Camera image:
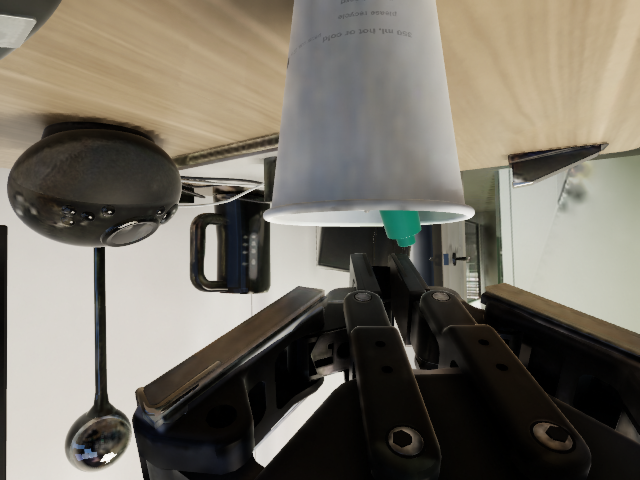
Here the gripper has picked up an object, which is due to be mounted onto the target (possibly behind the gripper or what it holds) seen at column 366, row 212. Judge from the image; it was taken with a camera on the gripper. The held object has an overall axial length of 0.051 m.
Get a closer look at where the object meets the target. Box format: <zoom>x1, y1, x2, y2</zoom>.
<zoom>320, 190, 440, 310</zoom>
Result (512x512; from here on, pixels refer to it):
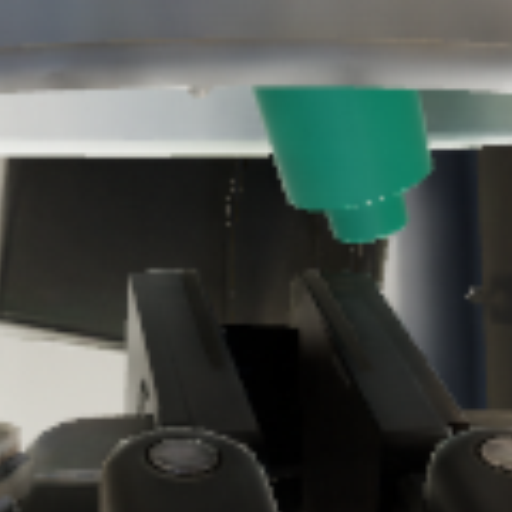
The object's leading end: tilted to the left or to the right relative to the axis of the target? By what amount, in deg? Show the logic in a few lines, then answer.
Leading end at [243, 326]
10 mm back along its center line: [244, 428]
If it were straight, that would be at [246, 428]
The difference has a component of 1.6 px to the left
At about 10.27 px/mm, that's 1.6 / 10.27 = 0.2 mm
Its back end leans asin(0.2 / 10) = 1° that way, so its leading end points to the right
Answer: 1° right
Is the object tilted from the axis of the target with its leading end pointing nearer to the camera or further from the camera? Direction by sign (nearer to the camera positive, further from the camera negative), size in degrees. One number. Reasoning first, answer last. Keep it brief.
If it were straight, the object would be seen about 93° from end-on
It's seen about 92° from end-on
Its back end leans 93 - 92 = 1° nearer to the camera, so its leading end points further from the camera
Answer: -1
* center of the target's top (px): [200, 96]
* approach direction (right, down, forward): [-0.02, -1.00, 0.02]
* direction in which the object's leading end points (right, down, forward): [-0.01, -1.00, 0.03]
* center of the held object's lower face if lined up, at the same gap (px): [205, 323]
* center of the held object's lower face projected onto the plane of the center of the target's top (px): [237, 87]
